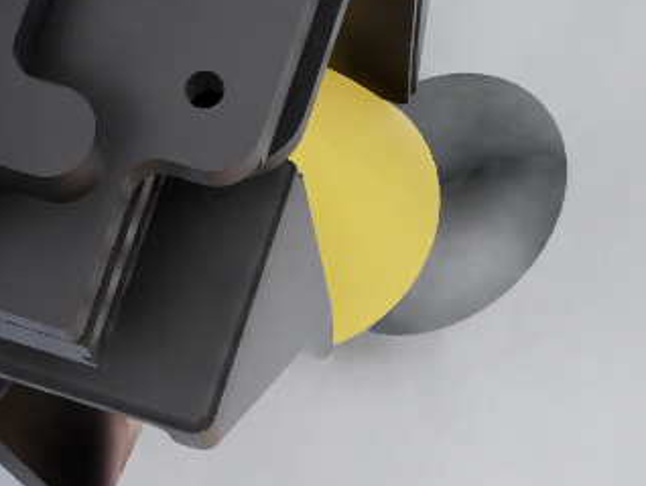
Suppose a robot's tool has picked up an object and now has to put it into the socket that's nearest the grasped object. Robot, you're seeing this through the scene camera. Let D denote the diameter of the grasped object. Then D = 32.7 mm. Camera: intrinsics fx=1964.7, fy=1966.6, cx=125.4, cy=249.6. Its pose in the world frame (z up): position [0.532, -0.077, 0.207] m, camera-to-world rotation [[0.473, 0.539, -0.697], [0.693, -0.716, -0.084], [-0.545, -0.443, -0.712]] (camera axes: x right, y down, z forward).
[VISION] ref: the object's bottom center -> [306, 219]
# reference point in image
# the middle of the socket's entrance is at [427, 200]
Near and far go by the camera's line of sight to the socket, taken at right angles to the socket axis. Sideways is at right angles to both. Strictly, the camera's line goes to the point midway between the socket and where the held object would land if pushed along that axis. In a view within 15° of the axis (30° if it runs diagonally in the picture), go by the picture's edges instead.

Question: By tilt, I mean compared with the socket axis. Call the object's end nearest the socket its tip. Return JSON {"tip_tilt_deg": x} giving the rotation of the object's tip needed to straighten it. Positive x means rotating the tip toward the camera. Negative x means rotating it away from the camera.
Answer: {"tip_tilt_deg": 10.4}
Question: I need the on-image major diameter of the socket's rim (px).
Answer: 298 px
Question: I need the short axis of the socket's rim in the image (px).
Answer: 229 px
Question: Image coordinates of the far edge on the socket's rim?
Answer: [348, 125]
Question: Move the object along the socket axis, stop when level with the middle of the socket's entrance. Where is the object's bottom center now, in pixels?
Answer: [336, 247]
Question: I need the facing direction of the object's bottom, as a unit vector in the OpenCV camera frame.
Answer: [0.45, 0.33, 0.83]
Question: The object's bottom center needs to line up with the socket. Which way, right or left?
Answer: right
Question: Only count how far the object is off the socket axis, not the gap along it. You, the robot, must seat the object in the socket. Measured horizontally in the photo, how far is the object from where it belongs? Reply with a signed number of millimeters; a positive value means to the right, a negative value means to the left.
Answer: -11.4 mm
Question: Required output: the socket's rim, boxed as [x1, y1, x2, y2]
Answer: [297, 73, 567, 335]
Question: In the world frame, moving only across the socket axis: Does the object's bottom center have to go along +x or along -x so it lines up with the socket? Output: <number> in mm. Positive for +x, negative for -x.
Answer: 4.9
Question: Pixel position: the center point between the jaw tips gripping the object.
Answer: [314, 214]
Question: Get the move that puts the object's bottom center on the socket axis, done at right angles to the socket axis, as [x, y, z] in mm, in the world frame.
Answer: [4.9, 11.2, 0.0]
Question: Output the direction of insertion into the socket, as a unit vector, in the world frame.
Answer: [0.00, 0.00, -1.00]
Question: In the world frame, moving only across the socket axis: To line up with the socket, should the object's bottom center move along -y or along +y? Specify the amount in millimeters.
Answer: +y, 11.2 mm
